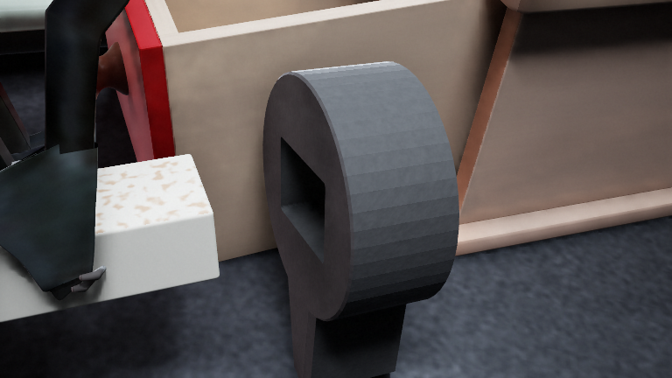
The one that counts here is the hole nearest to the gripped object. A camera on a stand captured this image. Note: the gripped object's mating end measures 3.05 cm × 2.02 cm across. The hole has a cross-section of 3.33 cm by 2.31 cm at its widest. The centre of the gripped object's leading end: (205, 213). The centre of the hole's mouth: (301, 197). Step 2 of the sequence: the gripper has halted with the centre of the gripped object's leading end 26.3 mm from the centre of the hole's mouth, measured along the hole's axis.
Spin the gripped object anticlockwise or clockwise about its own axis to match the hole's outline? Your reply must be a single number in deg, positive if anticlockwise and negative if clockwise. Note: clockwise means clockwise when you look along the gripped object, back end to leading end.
+5
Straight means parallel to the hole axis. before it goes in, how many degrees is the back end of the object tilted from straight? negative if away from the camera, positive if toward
-5°
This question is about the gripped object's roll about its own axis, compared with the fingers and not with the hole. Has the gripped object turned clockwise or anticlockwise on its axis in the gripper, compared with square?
Clockwise
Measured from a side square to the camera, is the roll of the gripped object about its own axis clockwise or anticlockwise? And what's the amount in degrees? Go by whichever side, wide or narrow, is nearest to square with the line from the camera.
Clockwise, 33°
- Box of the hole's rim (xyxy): [280, 135, 325, 264]
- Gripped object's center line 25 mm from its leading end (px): (106, 231)
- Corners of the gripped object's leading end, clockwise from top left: (191, 152), (213, 211), (220, 279), (198, 215)
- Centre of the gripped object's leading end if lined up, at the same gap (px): (205, 213)
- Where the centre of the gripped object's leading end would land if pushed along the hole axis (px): (300, 198)
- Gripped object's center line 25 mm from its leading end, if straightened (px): (106, 229)
